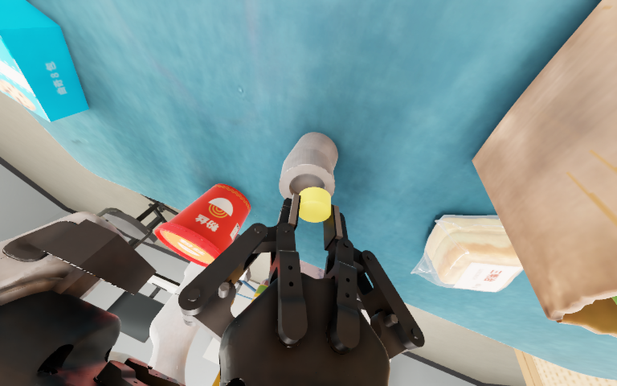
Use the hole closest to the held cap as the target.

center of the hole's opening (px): (307, 188)
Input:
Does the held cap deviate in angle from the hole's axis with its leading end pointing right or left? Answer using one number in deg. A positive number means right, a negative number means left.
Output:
3
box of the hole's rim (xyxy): [289, 173, 324, 201]
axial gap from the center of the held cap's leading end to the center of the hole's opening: 17.5 mm
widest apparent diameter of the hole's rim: 36 px
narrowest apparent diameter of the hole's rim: 27 px
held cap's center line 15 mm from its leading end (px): (313, 211)
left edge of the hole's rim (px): (289, 188)
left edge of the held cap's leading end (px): (298, 197)
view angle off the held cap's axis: 48°
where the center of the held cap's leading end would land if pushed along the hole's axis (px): (314, 186)
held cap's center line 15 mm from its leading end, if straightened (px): (314, 210)
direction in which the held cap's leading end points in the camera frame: [0.07, -0.72, 0.69]
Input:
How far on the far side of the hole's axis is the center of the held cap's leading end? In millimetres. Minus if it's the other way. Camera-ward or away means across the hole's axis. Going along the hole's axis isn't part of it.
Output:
-1.9
